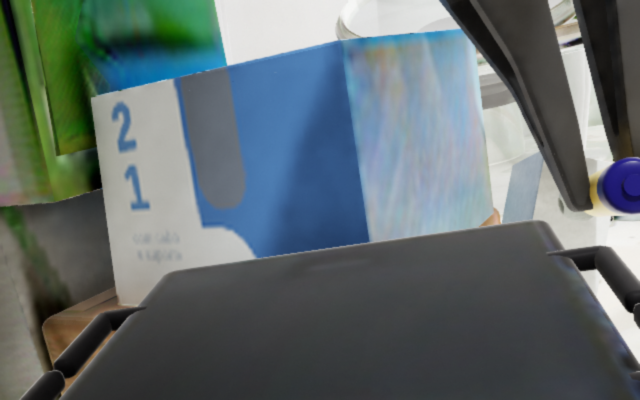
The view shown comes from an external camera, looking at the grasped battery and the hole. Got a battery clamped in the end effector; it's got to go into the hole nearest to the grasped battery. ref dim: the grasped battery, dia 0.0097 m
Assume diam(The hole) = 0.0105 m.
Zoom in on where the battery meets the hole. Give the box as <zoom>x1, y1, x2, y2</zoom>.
<zoom>490, 160, 640, 310</zoom>
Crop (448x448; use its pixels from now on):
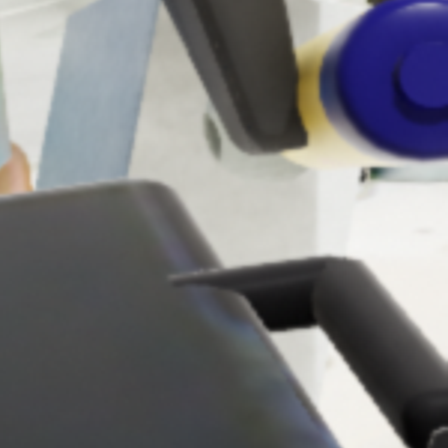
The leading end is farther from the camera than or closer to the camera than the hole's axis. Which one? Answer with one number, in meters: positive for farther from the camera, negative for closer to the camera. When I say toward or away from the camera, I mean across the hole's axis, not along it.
-0.0031
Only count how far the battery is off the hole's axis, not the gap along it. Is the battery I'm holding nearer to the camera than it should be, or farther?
It's nearer than it should be.
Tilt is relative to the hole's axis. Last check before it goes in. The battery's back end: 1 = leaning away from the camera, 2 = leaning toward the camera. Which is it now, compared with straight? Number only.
2
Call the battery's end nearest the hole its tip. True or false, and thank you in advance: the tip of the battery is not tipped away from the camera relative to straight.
False
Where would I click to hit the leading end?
[325, 105]
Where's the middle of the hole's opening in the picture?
[265, 124]
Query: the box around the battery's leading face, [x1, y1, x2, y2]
[256, 42, 394, 169]
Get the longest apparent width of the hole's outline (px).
125 px
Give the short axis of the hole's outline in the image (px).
119 px
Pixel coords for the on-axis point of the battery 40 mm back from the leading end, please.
[427, 77]
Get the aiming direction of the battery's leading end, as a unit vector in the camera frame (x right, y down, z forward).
[0.28, 0.03, 0.96]
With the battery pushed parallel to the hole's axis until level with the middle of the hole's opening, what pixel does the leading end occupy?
[229, 129]
